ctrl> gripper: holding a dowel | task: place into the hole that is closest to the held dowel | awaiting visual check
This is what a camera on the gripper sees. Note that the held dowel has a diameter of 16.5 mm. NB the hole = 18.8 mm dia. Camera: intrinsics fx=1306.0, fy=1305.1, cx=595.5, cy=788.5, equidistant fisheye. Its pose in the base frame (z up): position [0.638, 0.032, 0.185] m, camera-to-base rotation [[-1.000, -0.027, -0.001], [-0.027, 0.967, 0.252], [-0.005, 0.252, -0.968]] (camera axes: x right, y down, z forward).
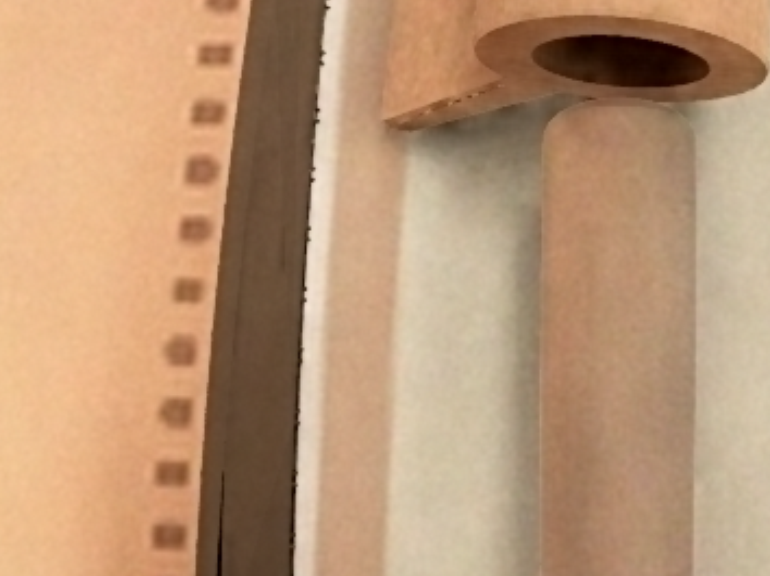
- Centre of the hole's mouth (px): [620, 62]
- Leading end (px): [620, 103]
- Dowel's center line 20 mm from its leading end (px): [618, 278]
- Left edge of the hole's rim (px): [530, 56]
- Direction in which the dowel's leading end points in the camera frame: [0.01, -0.97, -0.23]
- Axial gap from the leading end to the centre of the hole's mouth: 3.5 mm
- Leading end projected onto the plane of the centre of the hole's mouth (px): [622, 74]
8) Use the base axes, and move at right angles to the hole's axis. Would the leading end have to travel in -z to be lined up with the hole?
No
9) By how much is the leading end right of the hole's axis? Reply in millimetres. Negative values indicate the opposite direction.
0.3
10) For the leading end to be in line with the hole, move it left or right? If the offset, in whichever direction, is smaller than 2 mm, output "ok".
ok
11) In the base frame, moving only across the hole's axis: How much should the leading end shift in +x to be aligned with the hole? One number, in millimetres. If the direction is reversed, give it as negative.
0.3
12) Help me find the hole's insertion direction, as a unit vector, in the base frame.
[-0.06, -1.00, 0.00]
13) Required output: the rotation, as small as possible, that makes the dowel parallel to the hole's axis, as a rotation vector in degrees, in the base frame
[-1, 0, -4]
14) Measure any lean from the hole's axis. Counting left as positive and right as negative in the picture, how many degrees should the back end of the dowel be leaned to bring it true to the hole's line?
4°
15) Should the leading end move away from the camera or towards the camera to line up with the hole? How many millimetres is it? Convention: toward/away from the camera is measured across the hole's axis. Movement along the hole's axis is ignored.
4.3 mm towards
